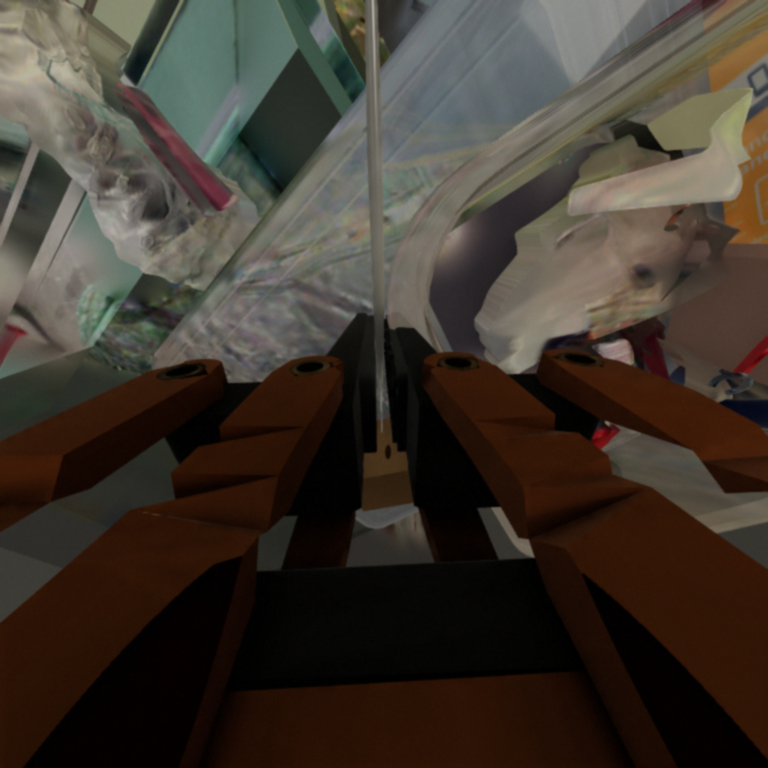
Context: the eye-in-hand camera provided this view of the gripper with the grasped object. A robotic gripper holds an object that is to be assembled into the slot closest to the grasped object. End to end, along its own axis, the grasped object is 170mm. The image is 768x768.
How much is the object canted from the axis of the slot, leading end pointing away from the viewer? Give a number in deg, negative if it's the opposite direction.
-4
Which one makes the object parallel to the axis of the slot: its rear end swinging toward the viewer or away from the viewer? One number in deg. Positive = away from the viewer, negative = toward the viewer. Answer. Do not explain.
-4
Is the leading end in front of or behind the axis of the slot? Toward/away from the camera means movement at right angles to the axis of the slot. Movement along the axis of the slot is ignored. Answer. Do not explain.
Behind
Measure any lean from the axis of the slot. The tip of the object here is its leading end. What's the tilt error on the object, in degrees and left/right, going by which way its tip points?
14° left
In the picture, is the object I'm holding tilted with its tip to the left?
Yes
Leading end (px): [381, 433]
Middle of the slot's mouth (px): [388, 451]
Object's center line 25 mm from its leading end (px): [381, 397]
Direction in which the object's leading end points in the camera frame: [0.01, 0.82, 0.57]
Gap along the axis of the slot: 15 mm
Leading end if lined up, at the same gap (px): [382, 437]
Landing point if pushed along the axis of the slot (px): [387, 448]
